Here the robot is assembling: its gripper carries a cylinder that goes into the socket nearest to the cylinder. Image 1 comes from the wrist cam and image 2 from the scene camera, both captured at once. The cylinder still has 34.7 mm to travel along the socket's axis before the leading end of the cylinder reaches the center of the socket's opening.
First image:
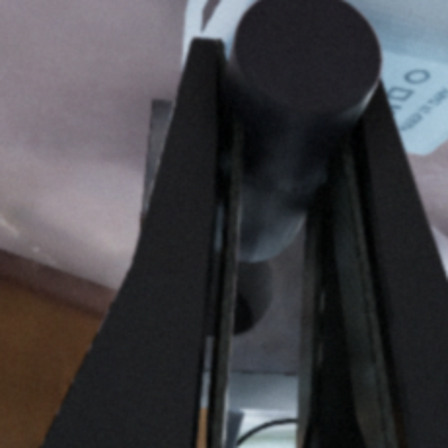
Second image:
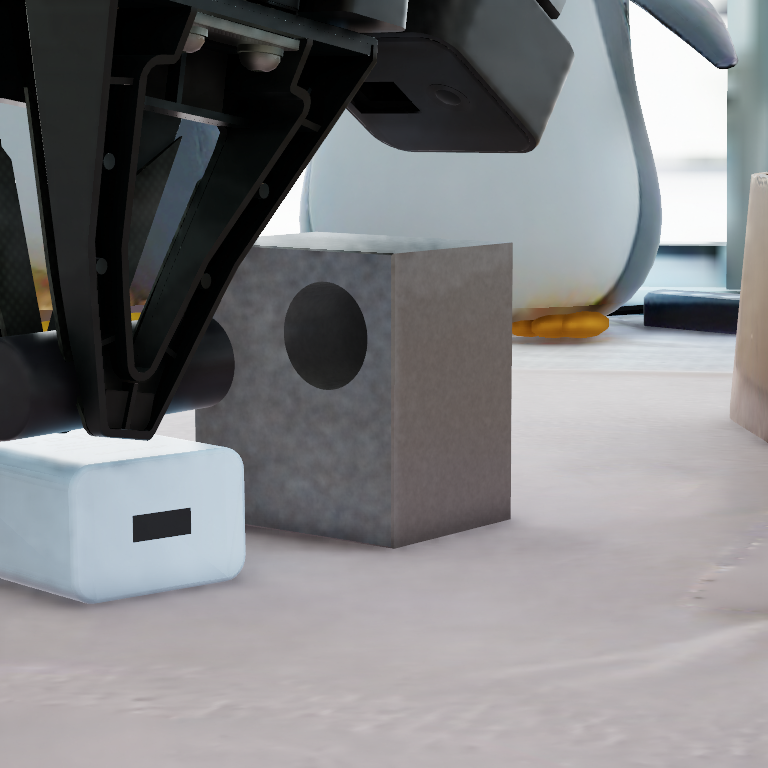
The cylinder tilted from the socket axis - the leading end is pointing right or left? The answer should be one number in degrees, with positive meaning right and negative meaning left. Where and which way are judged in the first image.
0
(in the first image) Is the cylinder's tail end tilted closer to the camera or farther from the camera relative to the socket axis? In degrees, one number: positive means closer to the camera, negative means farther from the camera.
-1
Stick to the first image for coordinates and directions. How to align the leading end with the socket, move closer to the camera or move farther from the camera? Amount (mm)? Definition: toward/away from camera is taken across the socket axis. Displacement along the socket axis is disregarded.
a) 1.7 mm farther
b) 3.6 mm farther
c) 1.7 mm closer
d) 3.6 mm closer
c
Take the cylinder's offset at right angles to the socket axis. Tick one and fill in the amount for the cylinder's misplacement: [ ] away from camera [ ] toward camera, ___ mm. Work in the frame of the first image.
Away from camera, 1.7 mm
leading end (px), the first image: x=247, y=212
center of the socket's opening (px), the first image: x=220, y=283
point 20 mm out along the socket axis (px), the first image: x=232, y=250
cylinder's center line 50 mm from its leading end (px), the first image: x=308, y=50
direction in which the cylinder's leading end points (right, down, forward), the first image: [-0.19, 0.49, 0.85]
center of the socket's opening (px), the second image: x=325, y=335
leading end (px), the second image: x=202, y=360
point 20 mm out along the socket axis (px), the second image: x=257, y=344
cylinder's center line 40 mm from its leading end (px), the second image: x=42, y=383
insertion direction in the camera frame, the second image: [0.62, -0.10, 0.78]
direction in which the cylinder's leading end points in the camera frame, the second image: [0.63, -0.11, 0.77]
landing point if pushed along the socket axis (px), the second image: x=322, y=343
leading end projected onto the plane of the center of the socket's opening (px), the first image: x=224, y=275
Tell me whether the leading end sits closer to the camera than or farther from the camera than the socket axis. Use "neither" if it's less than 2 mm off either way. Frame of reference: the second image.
neither
